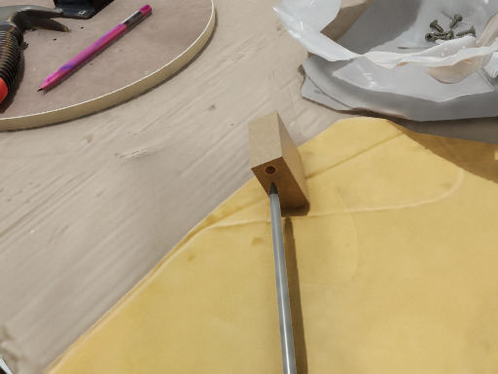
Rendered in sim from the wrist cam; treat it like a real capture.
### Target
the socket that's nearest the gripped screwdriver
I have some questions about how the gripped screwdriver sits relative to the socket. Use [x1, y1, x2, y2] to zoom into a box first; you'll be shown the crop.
[210, 140, 310, 240]
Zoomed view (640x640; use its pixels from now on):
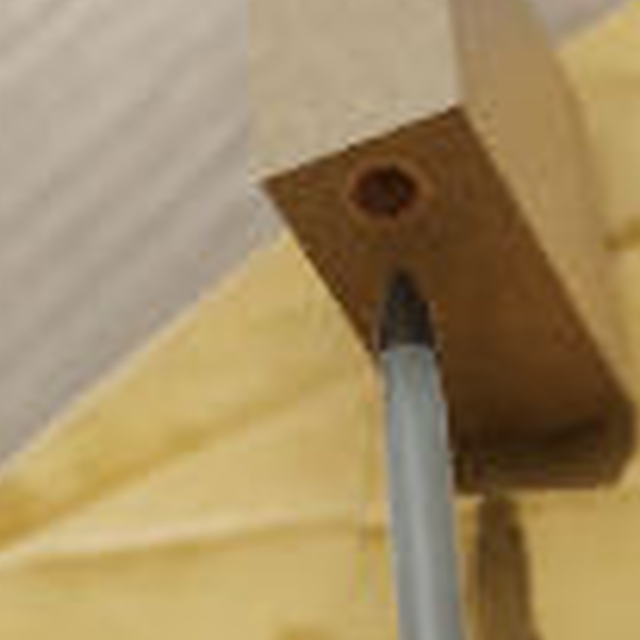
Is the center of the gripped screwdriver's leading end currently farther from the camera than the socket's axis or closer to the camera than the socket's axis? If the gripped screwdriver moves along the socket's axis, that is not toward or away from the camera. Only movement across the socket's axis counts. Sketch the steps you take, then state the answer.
Leading end at x=400, y=272, socket at x=385, y=192
Gap along the axis ≈ 1.5 mm
Pushed straight in, it lands at x=399, y=259
Its miss has a component of 67.6 px farther from the camera
Scale that way ≈ 9.34 px/mm
Offset = 67.6 / 9.34 = 7.2 mm
Answer: farther
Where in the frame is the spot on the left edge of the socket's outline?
x=349, y=196
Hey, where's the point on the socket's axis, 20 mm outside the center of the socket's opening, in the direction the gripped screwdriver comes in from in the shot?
x=401, y=371
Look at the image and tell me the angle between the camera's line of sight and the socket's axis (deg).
42 degrees
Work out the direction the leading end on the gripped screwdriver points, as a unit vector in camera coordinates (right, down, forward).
[-0.03, -0.72, 0.69]
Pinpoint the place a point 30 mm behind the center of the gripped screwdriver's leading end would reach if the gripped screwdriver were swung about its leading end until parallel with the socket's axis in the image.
x=426, y=552
